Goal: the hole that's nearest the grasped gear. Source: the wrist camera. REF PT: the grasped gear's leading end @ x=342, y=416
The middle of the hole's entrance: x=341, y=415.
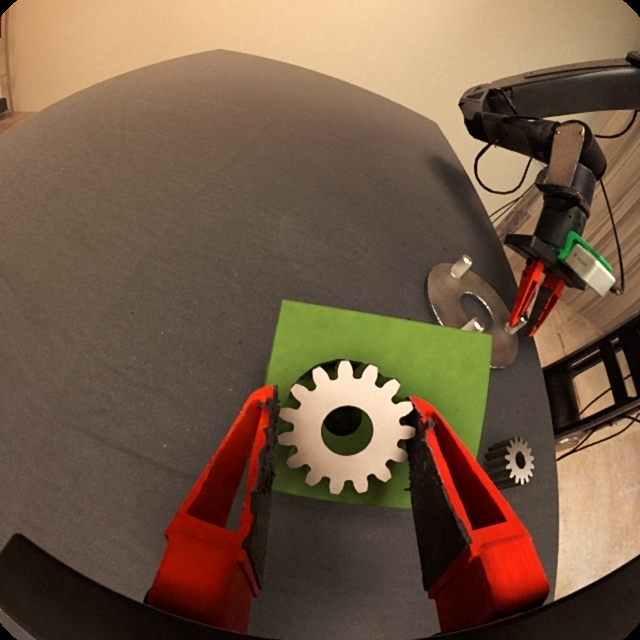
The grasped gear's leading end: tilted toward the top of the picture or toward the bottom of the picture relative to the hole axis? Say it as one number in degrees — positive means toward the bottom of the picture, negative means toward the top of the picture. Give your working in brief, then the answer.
Leading end at x=342, y=416
20 mm back along its center line: x=346, y=427
If it were straight, that would be at x=345, y=423
The difference has a component of 3.5 px toward the bottom of the picture
At about 3.11 px/mm, that's 3.5 / 3.11 = 1.1 mm
Its back end leans asin(1.1 / 20) = 3° that way, so its leading end points toward the top of the picture
Final answer: -3
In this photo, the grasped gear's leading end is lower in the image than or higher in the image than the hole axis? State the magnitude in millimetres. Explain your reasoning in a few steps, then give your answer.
Leading end at x=342, y=416, hole at x=341, y=415
Gap along the axis ≈ 2.4 mm
Pushed straight in, it lands at x=342, y=416
Its miss has a component of 0.8 px toward the bottom of the picture
Scale that way ≈ 2.54 px/mm
Offset = 0.8 / 2.54 = 0.3 mm
Final answer: 0.3 mm lower
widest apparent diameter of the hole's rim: 112 px
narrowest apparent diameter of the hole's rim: 109 px
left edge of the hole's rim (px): x=284, y=414
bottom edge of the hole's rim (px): x=341, y=469
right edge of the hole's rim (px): x=397, y=413
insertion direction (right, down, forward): [0.03, 0.21, 0.98]
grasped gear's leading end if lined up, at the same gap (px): x=342, y=416
